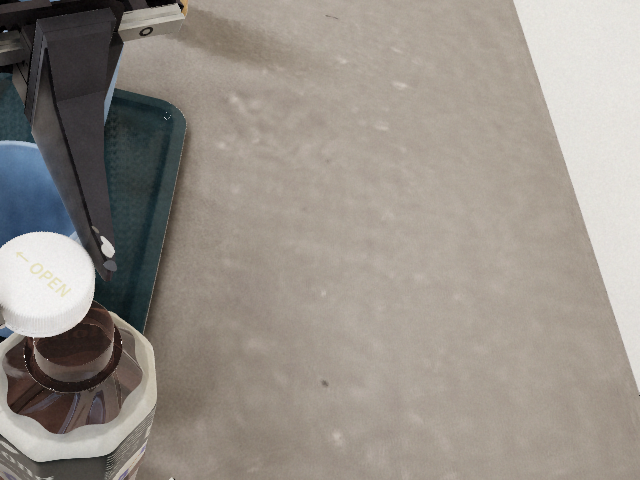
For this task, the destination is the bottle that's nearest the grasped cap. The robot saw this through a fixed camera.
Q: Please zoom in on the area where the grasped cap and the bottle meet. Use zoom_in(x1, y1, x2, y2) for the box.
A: zoom_in(0, 160, 250, 410)
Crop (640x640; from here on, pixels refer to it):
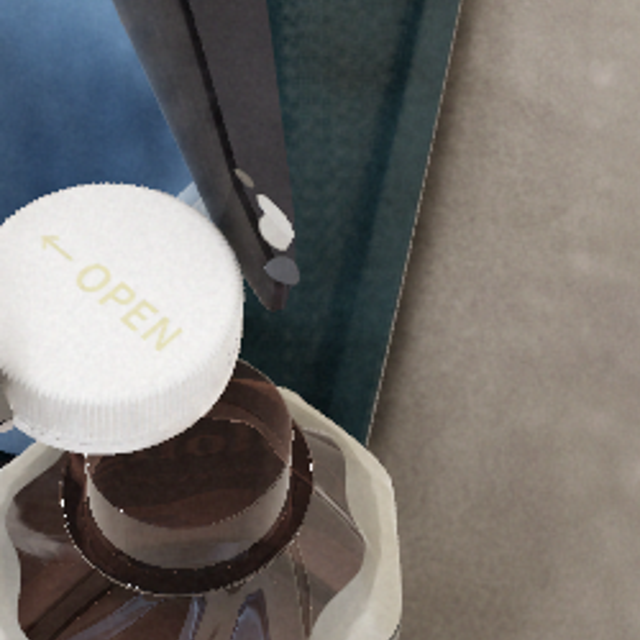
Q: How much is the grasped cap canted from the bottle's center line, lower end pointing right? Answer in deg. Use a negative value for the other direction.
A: -1.4
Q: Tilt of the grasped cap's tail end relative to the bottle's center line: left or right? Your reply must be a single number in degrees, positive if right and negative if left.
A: +1.4
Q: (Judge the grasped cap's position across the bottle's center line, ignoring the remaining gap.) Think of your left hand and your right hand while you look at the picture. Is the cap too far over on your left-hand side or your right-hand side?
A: It's too far over on the left-hand side.
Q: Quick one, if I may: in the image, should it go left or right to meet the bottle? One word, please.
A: right
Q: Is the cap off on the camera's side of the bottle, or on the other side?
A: the other side
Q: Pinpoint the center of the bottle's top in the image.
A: x=190, y=435
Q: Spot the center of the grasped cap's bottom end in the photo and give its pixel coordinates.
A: x=110, y=343
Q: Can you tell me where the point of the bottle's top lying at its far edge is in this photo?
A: x=185, y=349
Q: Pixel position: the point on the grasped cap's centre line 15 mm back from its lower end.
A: x=109, y=287
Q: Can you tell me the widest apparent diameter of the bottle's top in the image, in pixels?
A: 212 px
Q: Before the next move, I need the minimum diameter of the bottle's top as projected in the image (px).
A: 176 px
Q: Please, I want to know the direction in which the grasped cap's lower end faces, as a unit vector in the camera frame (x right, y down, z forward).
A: [-0.34, 0.50, 0.79]
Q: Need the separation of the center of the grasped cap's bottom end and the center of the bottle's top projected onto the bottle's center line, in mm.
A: 2.9 mm
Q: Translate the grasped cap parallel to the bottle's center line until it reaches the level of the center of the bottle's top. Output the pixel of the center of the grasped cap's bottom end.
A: x=111, y=354
